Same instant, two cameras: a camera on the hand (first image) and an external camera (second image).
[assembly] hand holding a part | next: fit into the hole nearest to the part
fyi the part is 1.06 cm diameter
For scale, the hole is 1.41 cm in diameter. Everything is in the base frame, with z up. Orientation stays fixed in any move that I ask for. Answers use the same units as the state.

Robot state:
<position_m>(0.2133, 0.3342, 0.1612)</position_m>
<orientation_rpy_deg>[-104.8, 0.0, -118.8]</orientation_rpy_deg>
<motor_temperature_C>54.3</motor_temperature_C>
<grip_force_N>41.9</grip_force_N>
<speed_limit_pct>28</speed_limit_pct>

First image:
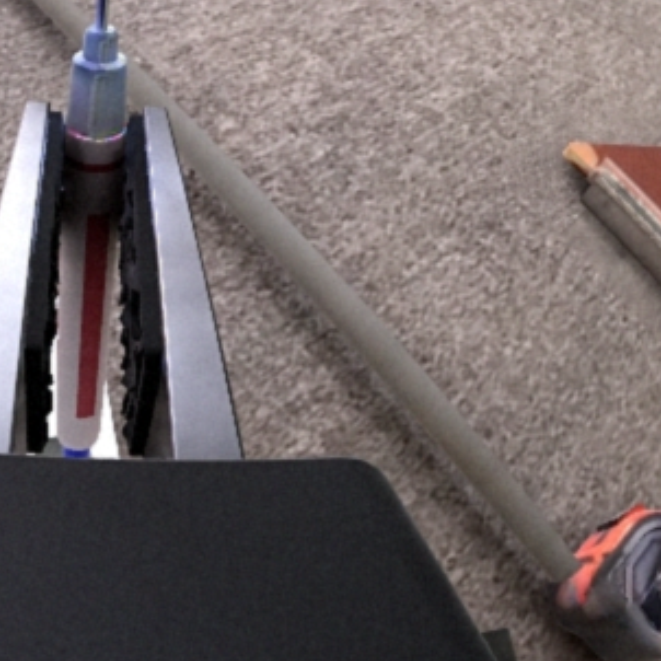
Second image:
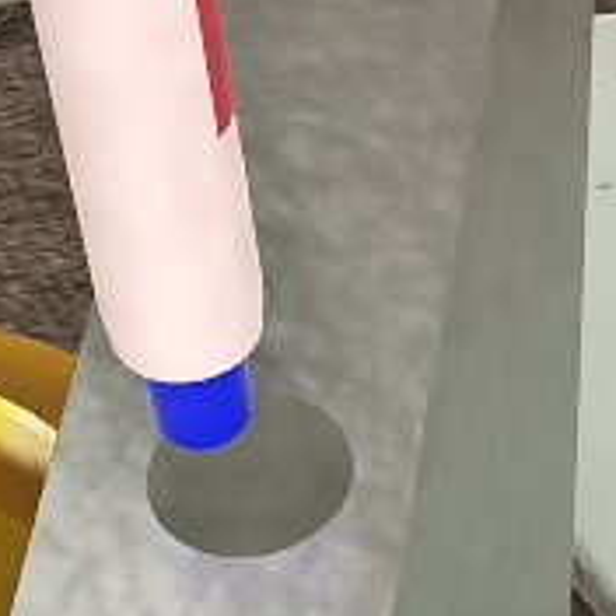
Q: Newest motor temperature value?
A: 54.3 C
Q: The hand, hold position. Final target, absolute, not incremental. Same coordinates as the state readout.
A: (0.2133, 0.3342, 0.1612)
